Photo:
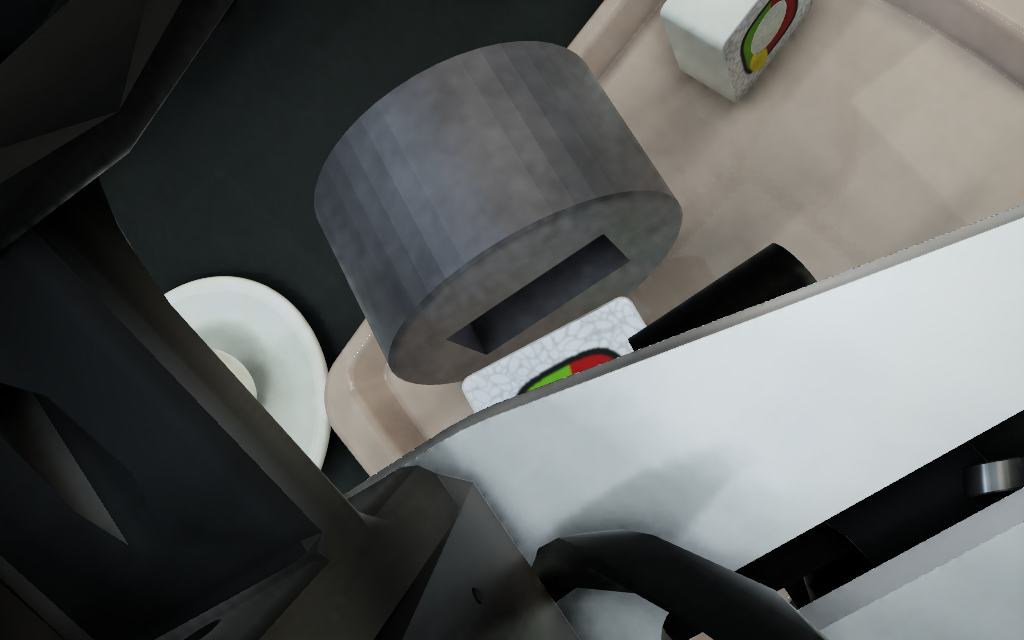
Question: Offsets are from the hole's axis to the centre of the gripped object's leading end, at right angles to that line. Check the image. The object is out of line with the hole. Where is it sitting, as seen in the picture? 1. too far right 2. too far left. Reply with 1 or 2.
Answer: 2

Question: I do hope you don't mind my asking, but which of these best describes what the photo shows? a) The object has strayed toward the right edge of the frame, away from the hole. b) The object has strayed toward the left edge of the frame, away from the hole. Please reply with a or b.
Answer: b
